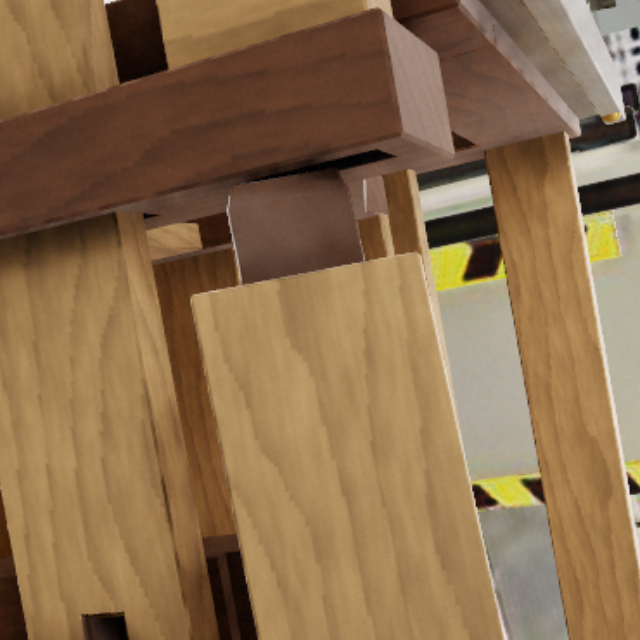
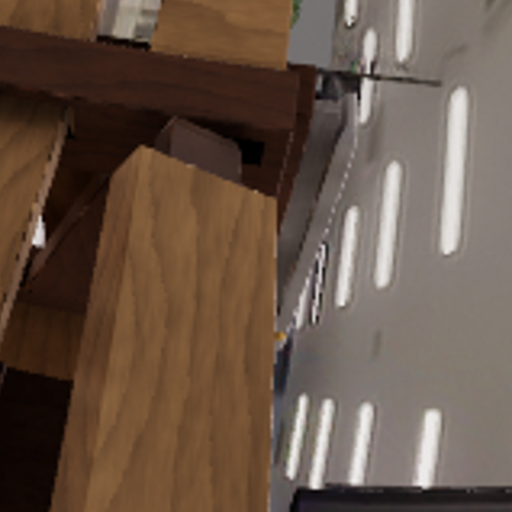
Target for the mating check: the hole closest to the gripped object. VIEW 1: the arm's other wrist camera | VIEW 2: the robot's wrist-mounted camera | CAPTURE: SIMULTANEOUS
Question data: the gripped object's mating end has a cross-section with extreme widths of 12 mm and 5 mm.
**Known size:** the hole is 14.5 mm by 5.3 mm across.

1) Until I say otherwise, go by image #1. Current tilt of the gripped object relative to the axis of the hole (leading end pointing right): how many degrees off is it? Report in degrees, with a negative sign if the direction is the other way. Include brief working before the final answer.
Leading end at [283, 181]
30 mm back along its center line: [346, 480]
If it were straight, that would be at [336, 479]
The difference has a component of 10.2 px right
At about 10.24 px/mm, that's 10.2 / 10.24 = 1.0 mm
Its rear end leans asin(1.0 / 30) = 2° that way, so its leading end points left
Answer: -2
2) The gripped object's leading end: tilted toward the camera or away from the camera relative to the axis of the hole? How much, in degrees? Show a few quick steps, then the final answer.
If it were straight, the gripped object would be seen about 81° from end-on
It's seen about 74° from end-on
Its rear end leans 81 - 74 = 7° toward the camera, so its leading end points away from the camera
Answer: 7° away
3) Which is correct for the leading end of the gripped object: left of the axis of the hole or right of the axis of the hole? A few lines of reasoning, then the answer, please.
Leading end at [283, 181], hole at [315, 170]
Gap along the axis ≈ 1.0 mm
Pushed straight in, it lands at [281, 170]
Its miss has a component of 33.2 px left
Scale that way ≈ 9.96 px/mm
Offset = 33.2 / 9.96 = 3.3 mm
Answer: left
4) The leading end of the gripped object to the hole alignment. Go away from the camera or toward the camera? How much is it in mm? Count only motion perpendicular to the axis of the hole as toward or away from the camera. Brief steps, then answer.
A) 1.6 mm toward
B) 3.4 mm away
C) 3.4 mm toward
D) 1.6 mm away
Image #1: leading end at [283, 181], hole at [315, 170]
Image #2: leading end at [200, 134], hole at [211, 147]
Let g be the gap along the axis, d the offset away from image #1's camera, and s the offset to the right in image #1
s ≈ -3.3 mm
In image #1 it looks 0.5 mm out along the axis: 0.99 g + 0.17 d = 0.5
In image #2 it looks -1.6 mm out along the axis: 0.82 g + 0.54 d + 0.2 s = -1.6
Solving: g = 1.1 mm, d = -3.4 mm
Answer: B
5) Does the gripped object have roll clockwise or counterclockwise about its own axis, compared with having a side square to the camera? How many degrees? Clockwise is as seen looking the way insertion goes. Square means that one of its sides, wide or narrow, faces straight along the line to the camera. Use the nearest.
4° clockwise
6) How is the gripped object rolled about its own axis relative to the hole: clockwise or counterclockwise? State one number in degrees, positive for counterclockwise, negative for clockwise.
-26
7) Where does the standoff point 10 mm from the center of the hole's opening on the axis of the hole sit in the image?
[332, 267]
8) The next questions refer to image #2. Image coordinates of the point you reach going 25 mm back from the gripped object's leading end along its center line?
[186, 274]
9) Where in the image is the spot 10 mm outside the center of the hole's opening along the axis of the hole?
[201, 201]
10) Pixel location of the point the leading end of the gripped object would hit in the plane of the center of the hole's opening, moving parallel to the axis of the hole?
[201, 129]
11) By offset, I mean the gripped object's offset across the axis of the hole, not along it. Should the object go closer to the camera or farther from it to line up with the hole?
Farther
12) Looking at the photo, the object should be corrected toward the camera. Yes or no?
No
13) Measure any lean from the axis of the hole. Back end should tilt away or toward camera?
away
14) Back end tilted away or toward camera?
toward
